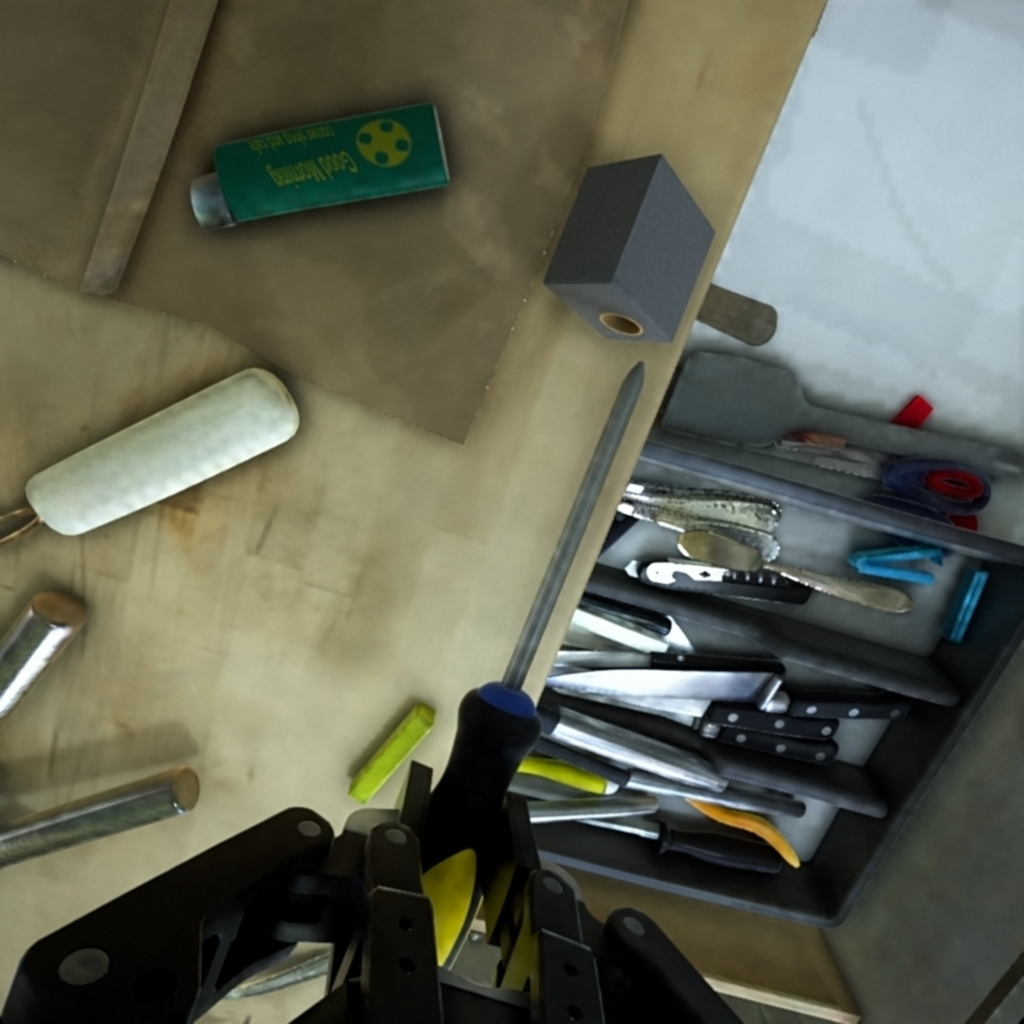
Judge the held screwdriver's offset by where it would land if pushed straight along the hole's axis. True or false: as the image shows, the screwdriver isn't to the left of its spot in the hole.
True
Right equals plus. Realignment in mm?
-9.8 mm
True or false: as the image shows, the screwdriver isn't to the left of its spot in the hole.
True
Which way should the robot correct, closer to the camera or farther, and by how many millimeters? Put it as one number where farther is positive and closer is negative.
+5.2 mm
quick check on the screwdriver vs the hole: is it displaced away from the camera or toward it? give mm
toward the camera, 5.2 mm
